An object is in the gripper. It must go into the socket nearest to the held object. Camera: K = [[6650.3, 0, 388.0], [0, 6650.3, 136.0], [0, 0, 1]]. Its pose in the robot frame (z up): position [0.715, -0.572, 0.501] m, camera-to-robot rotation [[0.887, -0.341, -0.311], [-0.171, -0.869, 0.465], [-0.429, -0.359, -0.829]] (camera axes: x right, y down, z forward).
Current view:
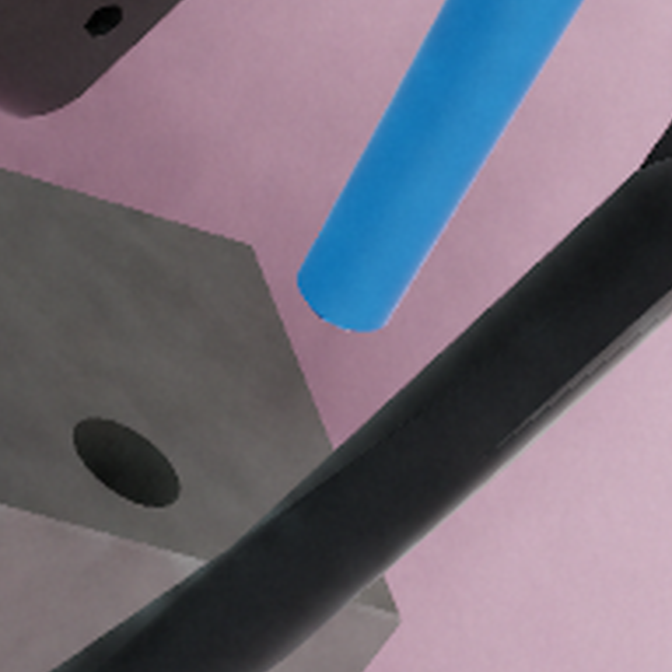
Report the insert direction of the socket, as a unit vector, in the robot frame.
[-0.86, -0.33, -0.40]
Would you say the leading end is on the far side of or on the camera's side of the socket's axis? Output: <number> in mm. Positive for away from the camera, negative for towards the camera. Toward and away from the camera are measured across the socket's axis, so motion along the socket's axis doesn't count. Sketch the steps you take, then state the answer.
Leading end at (339, 303), socket at (126, 462)
Gap along the axis ≈ 23.2 mm
Pushed straight in, it lands at (178, 518)
Its miss has a component of 14.0 px towards the camera
Scale that way ≈ 6.48 px/mm
Offset = 14.0 / 6.48 = 2.2 mm
Answer: -2.2
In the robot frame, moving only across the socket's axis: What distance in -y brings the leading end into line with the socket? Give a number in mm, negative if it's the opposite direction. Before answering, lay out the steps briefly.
Move right ≈ -5.7 mm, along [0.51, -0.66, -0.56]
Move away from the camera ≈ 2.2 mm, along [0.08, 0.68, -0.73]
y: -5.7 × -0.66 + 2.2 × 0.68 = 5.3 mm
Answer: -5.3
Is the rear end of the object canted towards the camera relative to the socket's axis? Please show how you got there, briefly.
If it were straight, the object would be seen about 62° from end-on
It's seen about 56° from end-on
Its rear end leans 62 - 56 = 6° towards the camera, so its leading end points away from the camera
Answer: Yes
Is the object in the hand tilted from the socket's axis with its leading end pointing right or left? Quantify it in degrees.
6° right
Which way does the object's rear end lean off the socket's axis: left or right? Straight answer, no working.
Left
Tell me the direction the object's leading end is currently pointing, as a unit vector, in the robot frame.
[-0.79, -0.31, -0.53]
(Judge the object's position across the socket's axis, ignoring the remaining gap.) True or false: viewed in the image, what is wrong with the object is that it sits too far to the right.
True
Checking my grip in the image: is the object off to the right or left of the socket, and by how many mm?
Right, 5.7 mm
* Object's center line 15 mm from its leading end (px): (423, 157)
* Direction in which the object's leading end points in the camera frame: [-0.42, 0.73, 0.54]
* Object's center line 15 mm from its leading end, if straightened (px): (446, 159)
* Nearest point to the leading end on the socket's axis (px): (285, 247)
